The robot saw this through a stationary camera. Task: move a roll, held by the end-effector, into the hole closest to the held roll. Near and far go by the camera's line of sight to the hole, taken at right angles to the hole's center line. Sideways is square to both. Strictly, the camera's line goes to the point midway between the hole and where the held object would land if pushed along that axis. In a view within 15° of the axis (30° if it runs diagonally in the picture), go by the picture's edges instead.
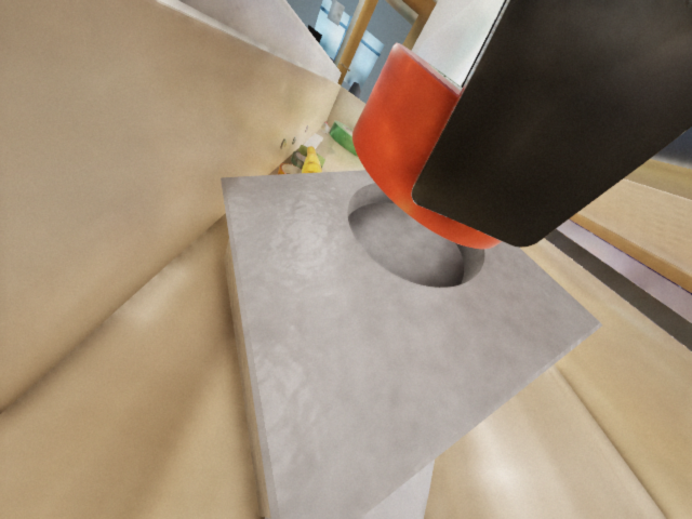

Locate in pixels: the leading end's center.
x=428, y=179
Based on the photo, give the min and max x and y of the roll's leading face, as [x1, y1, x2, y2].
[351, 124, 497, 250]
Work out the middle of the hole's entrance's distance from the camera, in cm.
8.2 cm
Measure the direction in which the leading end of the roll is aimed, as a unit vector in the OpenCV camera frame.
[-0.42, 0.55, 0.73]
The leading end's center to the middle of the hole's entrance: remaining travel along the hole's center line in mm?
18.0 mm
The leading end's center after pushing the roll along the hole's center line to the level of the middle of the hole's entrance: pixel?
x=403, y=223
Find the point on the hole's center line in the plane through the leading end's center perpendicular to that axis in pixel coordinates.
x=443, y=181
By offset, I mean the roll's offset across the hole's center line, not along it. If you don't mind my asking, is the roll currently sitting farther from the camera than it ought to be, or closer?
closer
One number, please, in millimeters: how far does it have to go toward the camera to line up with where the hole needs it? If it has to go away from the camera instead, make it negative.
-2.9 mm
